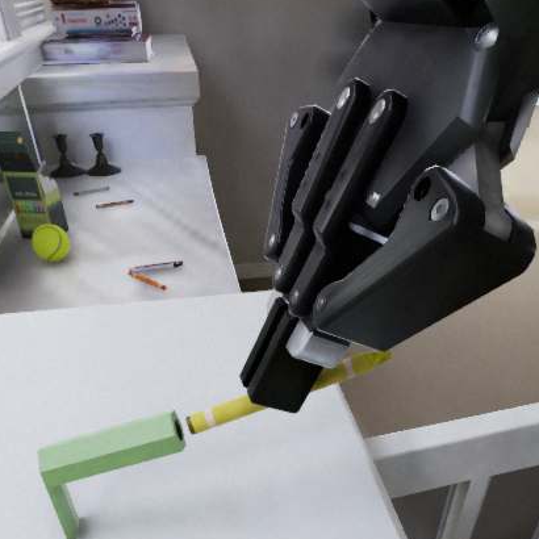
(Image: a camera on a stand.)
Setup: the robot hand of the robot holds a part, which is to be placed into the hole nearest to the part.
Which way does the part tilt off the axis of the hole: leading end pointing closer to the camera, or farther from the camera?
closer

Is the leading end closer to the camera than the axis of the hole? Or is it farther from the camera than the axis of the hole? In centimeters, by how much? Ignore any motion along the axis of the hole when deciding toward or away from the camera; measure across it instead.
Hard to tell from this view: probably between 0.6 cm closer and 0.5 cm farther. A closer look or another angle would help.

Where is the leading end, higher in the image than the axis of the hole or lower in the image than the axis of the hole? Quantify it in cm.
0.0 cm

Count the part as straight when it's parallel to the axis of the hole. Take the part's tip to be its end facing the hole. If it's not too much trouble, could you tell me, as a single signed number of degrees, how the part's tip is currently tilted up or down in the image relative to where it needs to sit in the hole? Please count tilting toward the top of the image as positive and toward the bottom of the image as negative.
-5°

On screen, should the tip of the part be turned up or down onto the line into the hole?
up
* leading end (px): (188, 426)
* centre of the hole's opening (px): (178, 430)
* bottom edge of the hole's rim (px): (181, 440)
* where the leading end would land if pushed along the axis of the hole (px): (178, 429)
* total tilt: 7 degrees
